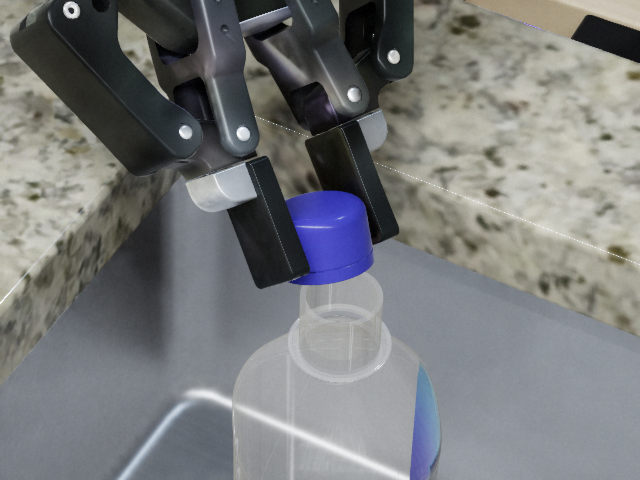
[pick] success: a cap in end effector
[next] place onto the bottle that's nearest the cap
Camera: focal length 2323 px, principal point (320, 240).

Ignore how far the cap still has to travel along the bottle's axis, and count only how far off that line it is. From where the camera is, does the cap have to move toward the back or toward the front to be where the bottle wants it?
front
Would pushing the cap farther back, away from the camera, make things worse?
Yes
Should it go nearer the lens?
Yes
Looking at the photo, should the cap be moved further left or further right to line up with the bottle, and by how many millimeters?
Further right, 5 mm
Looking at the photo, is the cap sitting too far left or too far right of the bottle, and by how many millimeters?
Too far left, 5 mm
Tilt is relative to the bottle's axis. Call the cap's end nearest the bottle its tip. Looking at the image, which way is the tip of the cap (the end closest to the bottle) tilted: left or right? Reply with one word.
right
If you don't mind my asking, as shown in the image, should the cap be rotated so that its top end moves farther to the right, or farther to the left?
Its top end should move 9° farther to the right.
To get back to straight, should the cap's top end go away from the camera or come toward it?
Toward
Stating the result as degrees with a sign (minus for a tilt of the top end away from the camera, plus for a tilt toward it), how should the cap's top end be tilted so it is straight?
+24°
